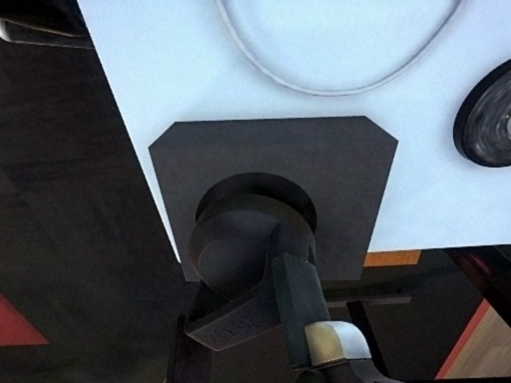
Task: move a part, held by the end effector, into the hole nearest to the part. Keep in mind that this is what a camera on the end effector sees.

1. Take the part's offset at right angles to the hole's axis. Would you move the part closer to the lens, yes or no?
Yes
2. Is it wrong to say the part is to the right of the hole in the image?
Yes
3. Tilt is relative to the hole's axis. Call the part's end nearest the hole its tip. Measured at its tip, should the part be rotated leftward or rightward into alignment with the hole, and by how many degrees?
Leftward, 7.9°
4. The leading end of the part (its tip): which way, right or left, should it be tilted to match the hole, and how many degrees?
Left, 7.9°
